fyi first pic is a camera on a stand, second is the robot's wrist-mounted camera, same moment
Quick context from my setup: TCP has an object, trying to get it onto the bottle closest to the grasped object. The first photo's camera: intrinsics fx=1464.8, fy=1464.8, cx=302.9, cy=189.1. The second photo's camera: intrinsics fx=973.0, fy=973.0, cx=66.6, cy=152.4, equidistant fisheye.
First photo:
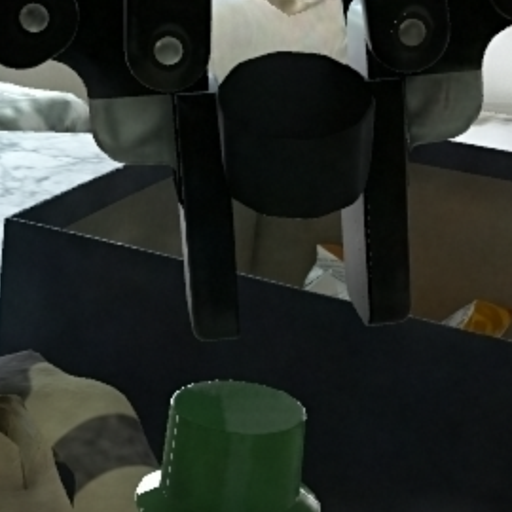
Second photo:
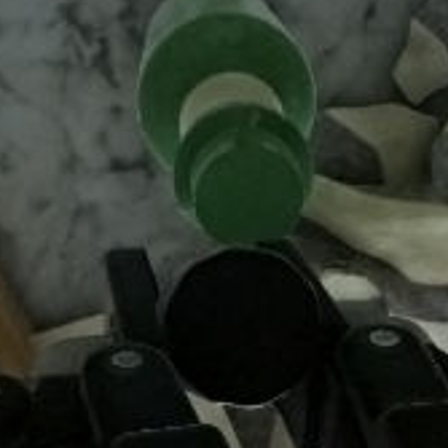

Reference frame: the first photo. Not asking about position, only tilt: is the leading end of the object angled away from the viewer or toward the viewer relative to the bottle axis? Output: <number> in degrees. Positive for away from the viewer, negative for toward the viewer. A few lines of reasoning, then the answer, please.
If it were straight, the object would be seen about 77° from end-on
It's seen about 51° from end-on
Its tail end leans 77 - 51 = 26° toward the viewer, so its leading end points away from the viewer
Answer: +26

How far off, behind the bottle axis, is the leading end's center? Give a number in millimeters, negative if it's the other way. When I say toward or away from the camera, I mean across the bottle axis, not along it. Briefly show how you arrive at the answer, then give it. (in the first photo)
The first photo: leading end at (293, 172), bottle at (238, 406)
The second photo: leading end at (224, 327), bottle at (249, 200)
Let g be the gap along the axis, d the offset away from the first photo's camera, and s the offset to the right in the first photo
s ≈ 4.1 mm
In the first photo it looks 35.0 mm out along the axis: 0.92 g + 0.38 d = 35.0
In the second photo it looks 18.1 mm out along the axis: 0.32 g + 0.88 d - 0.35 s = 18.1
Solving: g = 34.0 mm, d = 9.8 mm
Answer: +9.8

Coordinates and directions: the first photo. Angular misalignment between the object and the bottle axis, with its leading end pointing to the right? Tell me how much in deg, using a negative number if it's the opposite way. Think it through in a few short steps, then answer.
Leading end at (293, 172)
10 mm back along its center line: (295, 118)
If it were straight, that would be at (301, 107)
The difference has a component of 4.7 px to the left
At about 6.85 px/mm, that's 4.7 / 6.85 = 0.7 mm
Its tail end leans asin(0.7 / 10) = 4° that way, so its leading end points to the right
Answer: +4
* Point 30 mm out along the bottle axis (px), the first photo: (260, 211)
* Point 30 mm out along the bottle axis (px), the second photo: (262, 261)
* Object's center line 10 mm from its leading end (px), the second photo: (237, 328)
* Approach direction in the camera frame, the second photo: [0.11, -0.26, 0.96]
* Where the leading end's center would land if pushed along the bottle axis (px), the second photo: (217, 247)
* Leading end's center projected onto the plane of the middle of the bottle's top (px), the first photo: (268, 384)

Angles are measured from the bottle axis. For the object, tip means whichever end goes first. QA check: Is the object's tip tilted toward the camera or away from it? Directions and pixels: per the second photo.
The tip is tilted 23° away from the camera.
